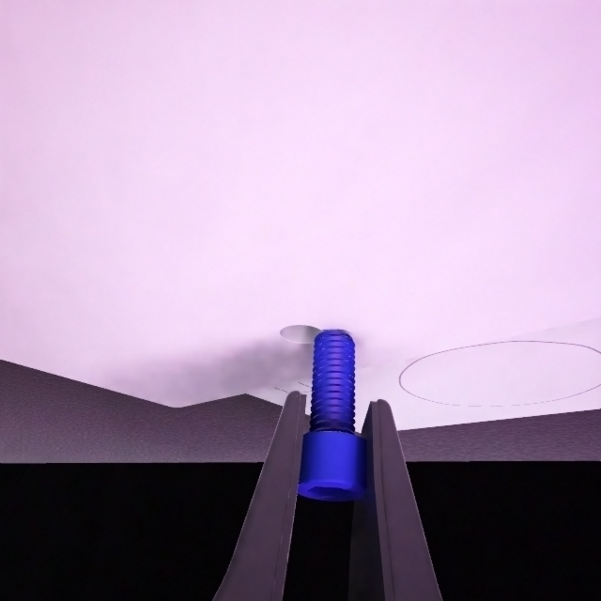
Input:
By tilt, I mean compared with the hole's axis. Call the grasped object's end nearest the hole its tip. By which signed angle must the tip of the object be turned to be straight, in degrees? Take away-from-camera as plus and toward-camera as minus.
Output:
-8°
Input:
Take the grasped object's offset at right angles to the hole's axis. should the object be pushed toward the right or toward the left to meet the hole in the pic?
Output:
toward the left
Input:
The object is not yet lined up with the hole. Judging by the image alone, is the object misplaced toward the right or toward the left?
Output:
Toward the right
